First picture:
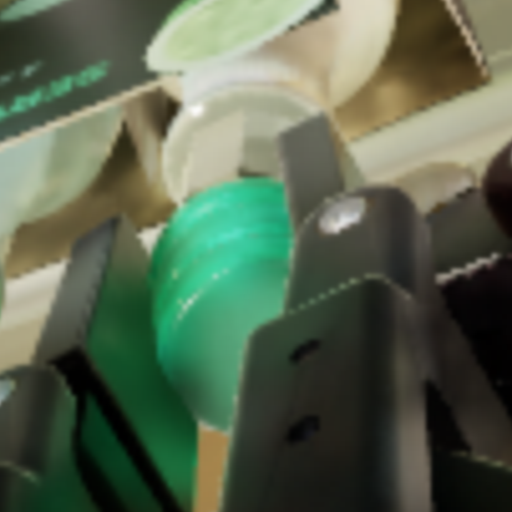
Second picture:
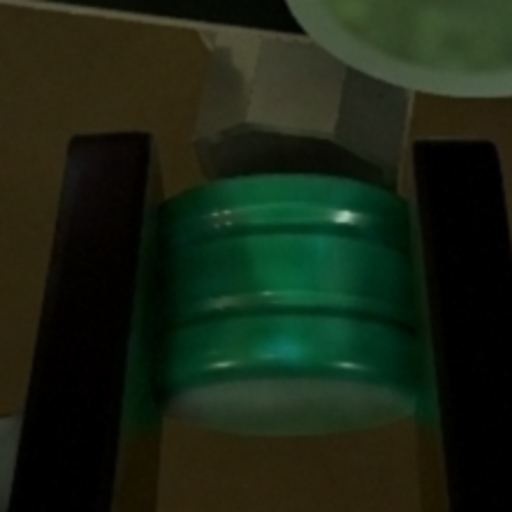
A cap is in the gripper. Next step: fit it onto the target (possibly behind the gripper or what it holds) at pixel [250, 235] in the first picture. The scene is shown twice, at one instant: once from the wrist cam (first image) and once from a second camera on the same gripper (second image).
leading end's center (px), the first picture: (248, 264)
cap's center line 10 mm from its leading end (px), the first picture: (259, 315)
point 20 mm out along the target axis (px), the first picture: (244, 347)
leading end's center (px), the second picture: (283, 224)
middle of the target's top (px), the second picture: (295, 173)
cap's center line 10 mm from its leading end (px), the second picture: (283, 329)
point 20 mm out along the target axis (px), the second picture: (257, 379)
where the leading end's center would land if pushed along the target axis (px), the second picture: (292, 174)
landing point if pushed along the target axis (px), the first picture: (250, 238)

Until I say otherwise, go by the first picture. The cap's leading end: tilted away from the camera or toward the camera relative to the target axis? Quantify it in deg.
4 degrees away

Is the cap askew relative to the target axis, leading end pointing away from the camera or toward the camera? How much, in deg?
4 degrees away
